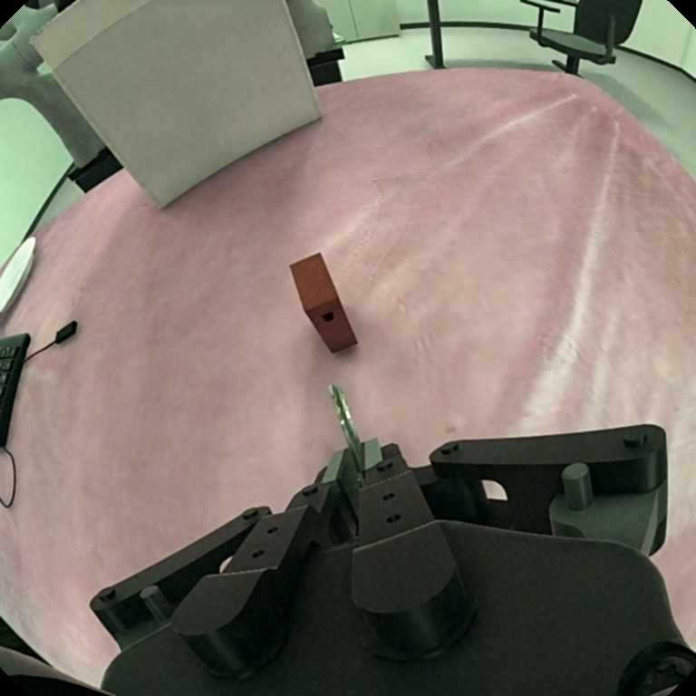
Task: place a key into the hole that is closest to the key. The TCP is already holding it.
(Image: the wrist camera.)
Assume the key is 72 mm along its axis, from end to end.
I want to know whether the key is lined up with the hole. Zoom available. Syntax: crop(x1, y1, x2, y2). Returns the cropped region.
crop(210, 290, 420, 500)
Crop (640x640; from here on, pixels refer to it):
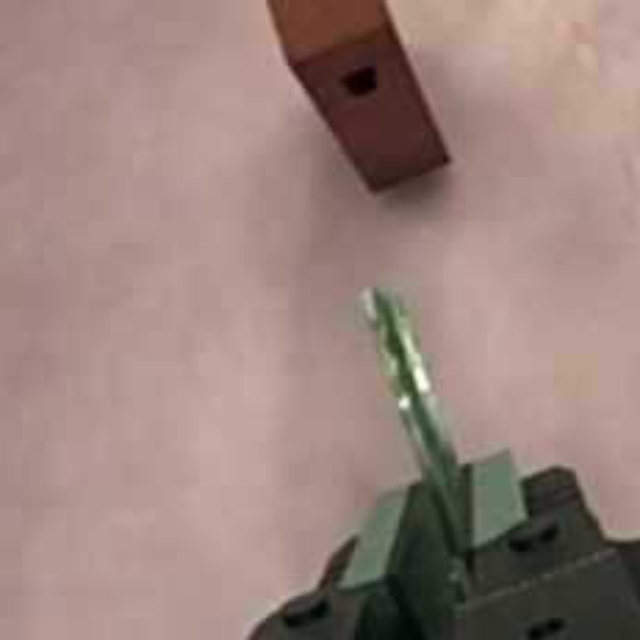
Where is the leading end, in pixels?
(378, 287)
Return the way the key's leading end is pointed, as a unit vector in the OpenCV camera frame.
[-0.33, -0.87, 0.35]
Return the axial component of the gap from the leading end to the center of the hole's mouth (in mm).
31.6 mm
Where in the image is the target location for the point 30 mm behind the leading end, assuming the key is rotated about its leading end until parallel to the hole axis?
(449, 485)
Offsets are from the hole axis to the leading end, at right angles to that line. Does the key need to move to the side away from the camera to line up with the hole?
No
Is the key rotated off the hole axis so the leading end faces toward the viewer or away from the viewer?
Toward
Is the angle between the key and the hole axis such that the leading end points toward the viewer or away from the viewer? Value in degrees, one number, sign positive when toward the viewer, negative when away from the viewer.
+4.9
